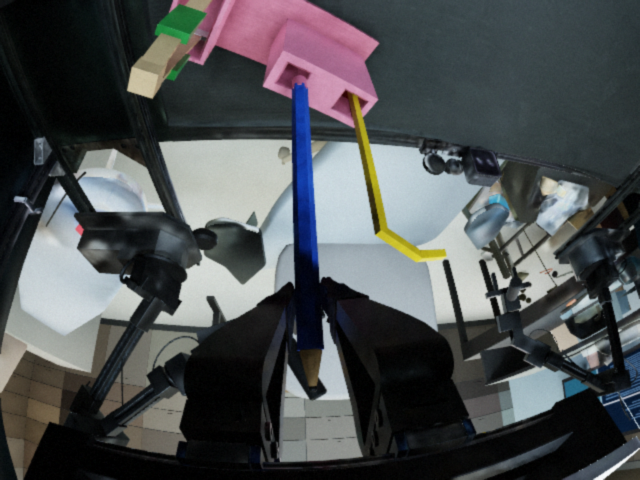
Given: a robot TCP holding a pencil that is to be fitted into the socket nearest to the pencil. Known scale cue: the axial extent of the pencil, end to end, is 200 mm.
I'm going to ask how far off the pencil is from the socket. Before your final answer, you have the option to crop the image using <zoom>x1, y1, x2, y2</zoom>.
<zoom>260, 30, 360, 130</zoom>
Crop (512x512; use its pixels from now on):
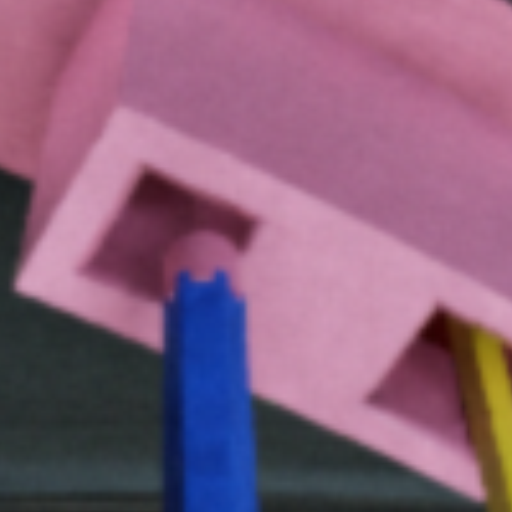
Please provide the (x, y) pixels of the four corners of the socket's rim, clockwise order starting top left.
(139, 164), (262, 222), (195, 323), (75, 270)
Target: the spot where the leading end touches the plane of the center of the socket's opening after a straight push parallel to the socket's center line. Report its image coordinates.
(202, 243)
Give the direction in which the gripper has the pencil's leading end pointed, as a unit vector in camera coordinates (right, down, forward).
[-0.06, -0.89, 0.45]
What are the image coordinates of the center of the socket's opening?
(168, 245)
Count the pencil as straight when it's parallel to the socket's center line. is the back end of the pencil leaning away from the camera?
yes
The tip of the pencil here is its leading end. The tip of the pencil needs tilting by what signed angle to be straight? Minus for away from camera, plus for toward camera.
-6.5°
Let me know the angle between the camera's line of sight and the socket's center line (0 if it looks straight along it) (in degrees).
27.3
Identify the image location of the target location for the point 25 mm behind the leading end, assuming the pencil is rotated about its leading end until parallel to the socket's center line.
(201, 344)
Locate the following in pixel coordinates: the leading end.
(202, 257)
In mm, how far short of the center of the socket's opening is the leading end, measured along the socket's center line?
5 mm
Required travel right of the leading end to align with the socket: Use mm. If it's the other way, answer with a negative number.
-5
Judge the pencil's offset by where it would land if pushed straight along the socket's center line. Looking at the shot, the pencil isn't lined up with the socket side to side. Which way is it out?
Right
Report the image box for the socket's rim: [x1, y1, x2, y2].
[75, 164, 262, 323]
